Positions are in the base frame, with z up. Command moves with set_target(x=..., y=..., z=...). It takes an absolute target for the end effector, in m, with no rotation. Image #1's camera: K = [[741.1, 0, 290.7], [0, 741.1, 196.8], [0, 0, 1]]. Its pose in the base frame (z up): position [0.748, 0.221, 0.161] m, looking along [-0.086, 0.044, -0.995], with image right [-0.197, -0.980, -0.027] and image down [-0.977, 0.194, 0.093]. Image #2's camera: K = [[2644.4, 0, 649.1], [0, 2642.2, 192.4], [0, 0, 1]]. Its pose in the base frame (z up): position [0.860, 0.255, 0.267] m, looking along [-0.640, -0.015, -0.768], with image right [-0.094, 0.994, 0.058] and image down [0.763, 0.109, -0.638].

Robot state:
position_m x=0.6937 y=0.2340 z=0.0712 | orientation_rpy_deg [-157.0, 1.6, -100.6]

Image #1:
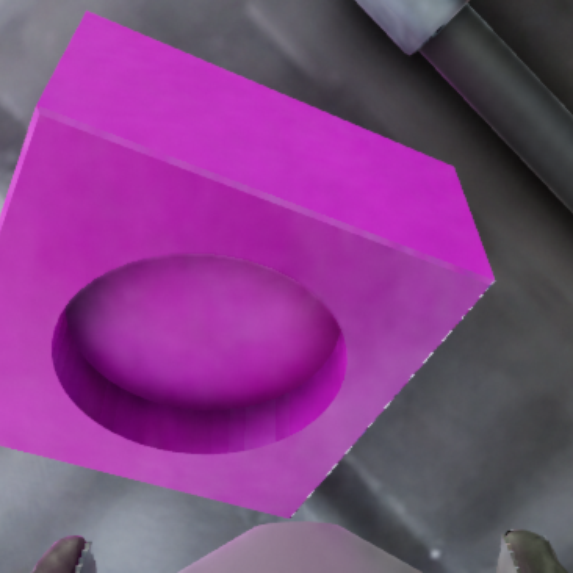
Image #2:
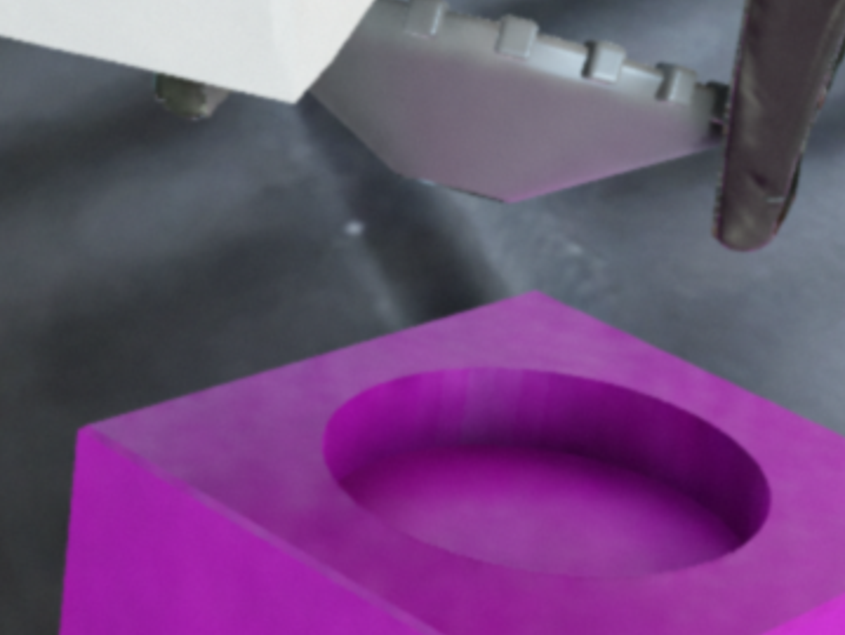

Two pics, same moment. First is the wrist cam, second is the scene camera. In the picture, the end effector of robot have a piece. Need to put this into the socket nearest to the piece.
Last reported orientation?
[-157.0, 1.6, -100.6]
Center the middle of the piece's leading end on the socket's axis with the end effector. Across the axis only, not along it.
set_target(x=0.6982, y=0.2471, z=0.0730)
